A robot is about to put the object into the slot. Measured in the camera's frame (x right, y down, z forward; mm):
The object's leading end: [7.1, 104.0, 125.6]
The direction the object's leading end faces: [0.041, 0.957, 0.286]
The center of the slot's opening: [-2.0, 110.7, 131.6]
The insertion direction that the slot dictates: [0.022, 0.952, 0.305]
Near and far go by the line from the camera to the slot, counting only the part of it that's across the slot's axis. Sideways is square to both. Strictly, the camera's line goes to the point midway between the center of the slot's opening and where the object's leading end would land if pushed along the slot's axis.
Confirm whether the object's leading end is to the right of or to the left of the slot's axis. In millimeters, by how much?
Right, 9.3 mm
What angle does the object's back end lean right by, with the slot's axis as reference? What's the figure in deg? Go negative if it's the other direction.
-1
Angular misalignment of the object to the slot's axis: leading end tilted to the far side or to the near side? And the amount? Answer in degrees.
Near side, 1°
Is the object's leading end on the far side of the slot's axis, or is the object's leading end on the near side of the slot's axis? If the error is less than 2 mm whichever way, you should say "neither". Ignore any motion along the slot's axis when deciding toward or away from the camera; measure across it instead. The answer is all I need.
Near side
